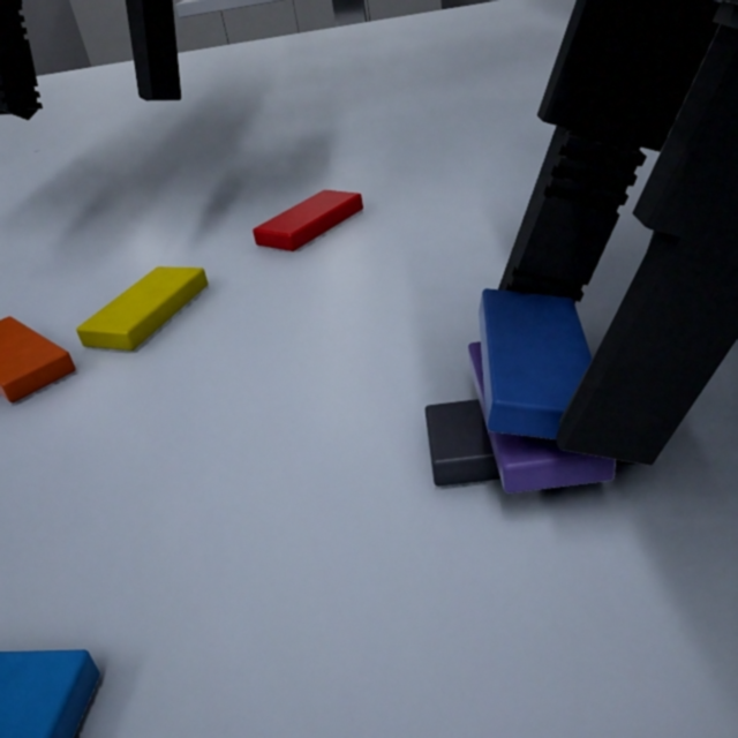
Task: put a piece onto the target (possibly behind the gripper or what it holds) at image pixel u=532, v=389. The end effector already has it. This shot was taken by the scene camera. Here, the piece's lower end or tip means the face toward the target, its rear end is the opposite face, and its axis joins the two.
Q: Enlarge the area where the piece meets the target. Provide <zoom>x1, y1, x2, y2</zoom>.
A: <zoom>420, 240, 680, 500</zoom>
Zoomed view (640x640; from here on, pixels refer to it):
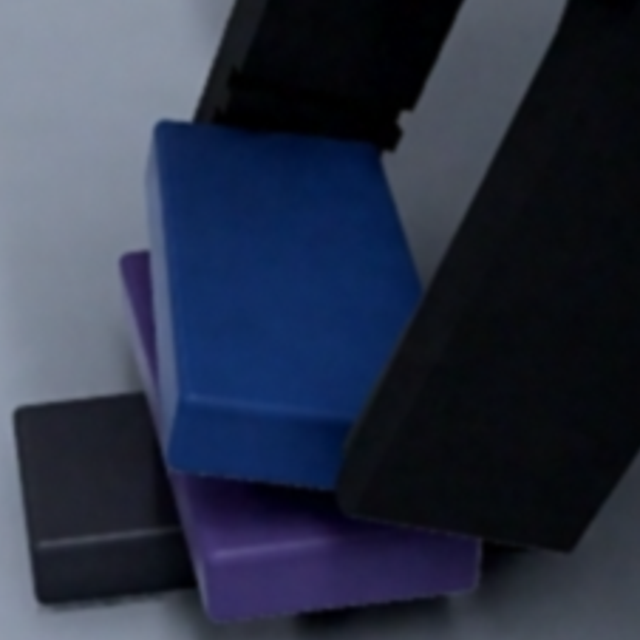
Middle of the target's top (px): (277, 367)
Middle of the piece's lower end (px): (275, 324)
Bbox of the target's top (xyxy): [114, 218, 490, 560]
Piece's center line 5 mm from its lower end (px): (288, 270)
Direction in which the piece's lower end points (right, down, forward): [-0.08, 0.84, 0.54]
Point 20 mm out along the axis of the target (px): (271, 147)
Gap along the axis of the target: 4 mm
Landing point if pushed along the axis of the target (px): (276, 367)
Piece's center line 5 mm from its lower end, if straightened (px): (273, 270)
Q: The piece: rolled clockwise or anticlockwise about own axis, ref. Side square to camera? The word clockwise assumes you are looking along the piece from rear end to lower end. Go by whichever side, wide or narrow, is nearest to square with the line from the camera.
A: Anticlockwise
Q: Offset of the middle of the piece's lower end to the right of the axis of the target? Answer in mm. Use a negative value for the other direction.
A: 0
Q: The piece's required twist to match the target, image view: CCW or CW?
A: CCW
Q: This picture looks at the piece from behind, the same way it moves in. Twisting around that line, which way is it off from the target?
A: Clockwise.
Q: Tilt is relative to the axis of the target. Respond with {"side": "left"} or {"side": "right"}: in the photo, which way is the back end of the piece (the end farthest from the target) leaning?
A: {"side": "right"}
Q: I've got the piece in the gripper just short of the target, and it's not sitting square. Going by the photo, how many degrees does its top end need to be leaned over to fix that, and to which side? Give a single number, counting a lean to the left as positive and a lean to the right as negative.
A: 13°
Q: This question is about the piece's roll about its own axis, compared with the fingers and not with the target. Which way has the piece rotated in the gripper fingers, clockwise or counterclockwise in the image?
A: Clockwise
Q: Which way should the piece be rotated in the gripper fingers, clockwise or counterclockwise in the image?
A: Counterclockwise
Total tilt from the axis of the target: 13°
